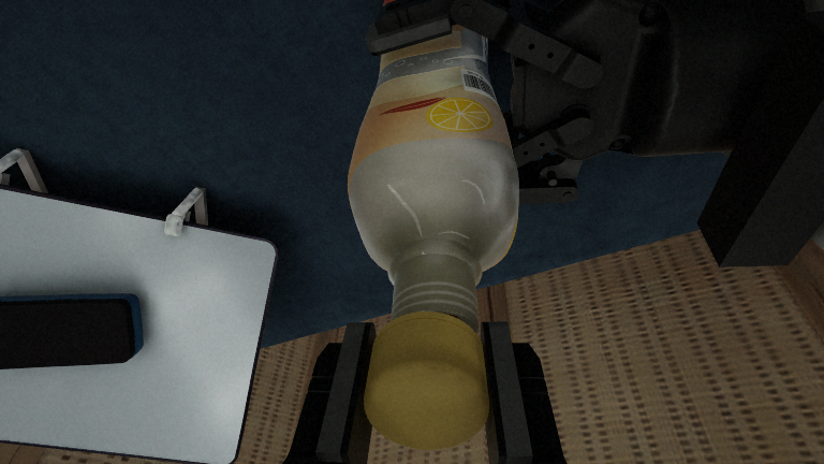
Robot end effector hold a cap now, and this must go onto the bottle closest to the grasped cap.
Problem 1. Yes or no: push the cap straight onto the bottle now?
No. Tilt the cap's back end 19° to the far side, pivoting on its leading end. Shift the cap 1.8 mm right and 1.8 mm to the far side. Then slide it straight on.
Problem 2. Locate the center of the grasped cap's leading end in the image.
(427, 355)
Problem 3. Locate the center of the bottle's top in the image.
(434, 333)
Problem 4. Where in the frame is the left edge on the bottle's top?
(390, 332)
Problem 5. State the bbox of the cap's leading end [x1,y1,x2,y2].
[372, 310, 484, 394]
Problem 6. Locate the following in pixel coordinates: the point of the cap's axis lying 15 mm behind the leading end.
(426, 399)
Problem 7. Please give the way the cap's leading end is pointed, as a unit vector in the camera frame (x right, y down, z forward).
[0.06, -0.47, 0.88]
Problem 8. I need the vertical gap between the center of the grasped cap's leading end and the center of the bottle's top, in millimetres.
7.8 mm
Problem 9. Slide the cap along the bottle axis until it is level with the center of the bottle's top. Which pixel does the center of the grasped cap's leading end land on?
(428, 329)
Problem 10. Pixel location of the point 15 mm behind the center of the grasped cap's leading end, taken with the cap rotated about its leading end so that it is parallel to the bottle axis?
(427, 410)
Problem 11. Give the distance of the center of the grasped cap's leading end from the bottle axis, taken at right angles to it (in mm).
2.6 mm
